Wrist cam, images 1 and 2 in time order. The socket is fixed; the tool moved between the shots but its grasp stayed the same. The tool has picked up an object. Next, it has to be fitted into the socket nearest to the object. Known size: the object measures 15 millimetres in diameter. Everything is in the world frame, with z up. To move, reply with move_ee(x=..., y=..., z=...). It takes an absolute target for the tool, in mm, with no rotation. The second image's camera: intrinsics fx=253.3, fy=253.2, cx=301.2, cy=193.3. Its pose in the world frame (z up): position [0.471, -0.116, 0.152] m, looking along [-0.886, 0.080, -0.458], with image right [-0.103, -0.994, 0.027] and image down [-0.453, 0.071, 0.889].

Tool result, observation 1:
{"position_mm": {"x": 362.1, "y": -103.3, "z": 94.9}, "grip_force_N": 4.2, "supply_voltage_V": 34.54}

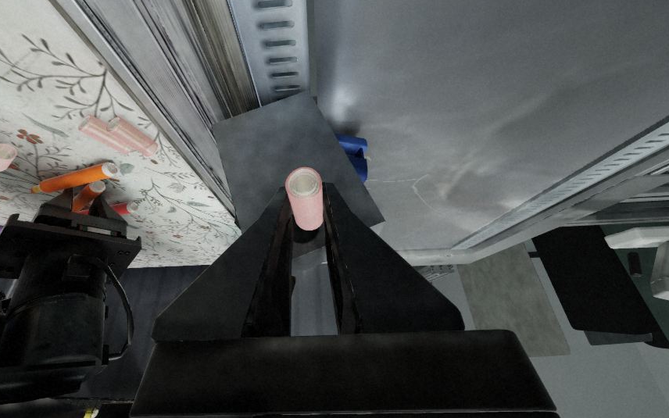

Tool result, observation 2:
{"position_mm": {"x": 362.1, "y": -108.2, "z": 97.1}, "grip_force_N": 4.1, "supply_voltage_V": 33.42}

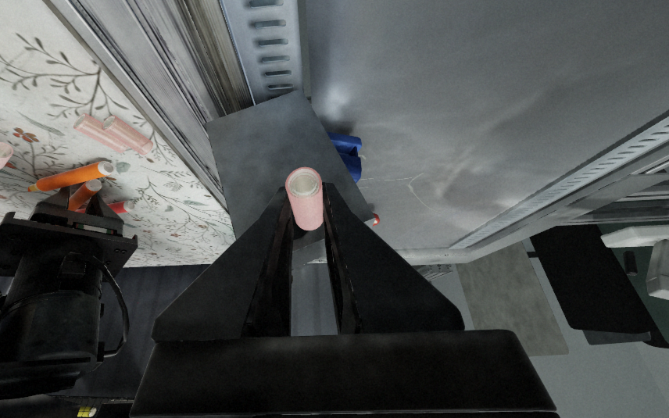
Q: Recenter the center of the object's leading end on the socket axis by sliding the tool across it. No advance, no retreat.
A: move_ee(x=362.1, y=-98.9, z=97.8)
